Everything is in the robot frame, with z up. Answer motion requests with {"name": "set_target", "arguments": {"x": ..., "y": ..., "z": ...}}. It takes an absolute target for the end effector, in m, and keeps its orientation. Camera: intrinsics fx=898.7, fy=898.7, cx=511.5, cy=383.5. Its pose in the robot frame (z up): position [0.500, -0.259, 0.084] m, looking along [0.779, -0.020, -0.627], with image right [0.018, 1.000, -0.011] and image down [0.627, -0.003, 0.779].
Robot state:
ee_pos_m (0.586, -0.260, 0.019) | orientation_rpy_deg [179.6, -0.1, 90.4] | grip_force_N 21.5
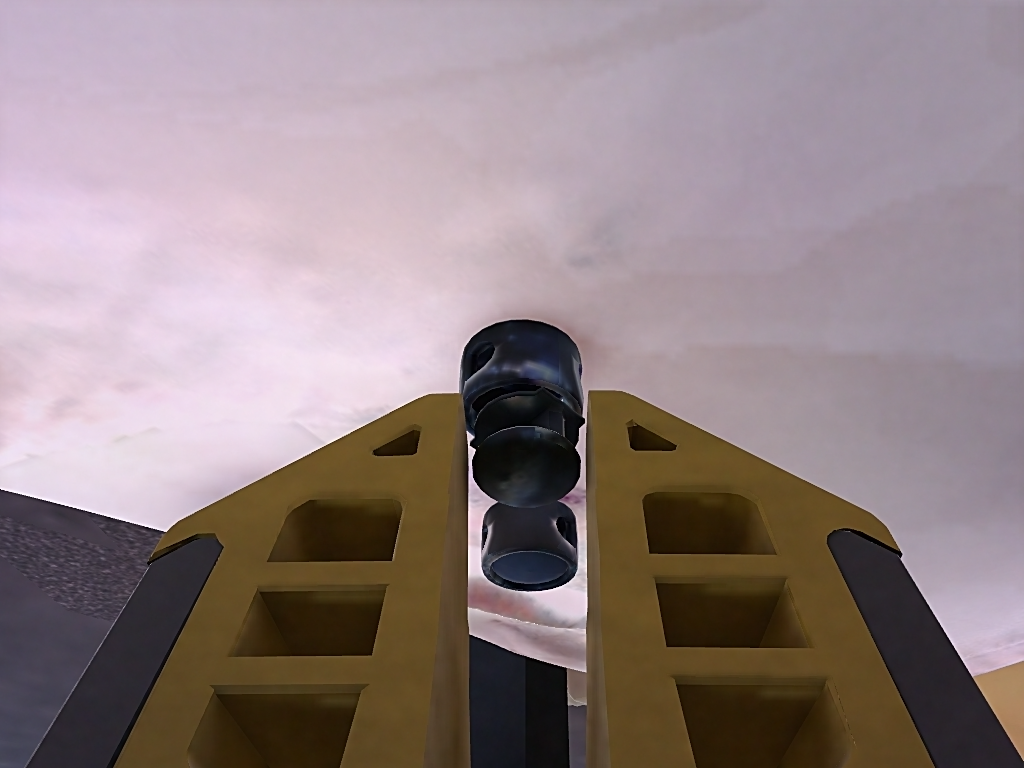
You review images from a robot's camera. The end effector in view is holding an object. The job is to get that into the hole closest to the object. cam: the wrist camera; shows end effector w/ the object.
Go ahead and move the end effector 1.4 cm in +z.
{"name": "set_target", "arguments": {"x": 0.586, "y": -0.260, "z": 0.033}}
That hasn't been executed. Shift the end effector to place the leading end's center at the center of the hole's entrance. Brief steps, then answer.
Now at (0.586, -0.260, 0.019)
Move by (0.002, -0.001, -0.003)
x: 0.586 + 0.002 = 0.588
y: -0.260 - 0.001 = -0.261
z: 0.019 - 0.003 = 0.016
Final answer: {"name": "set_target", "arguments": {"x": 0.588, "y": -0.261, "z": 0.016}}
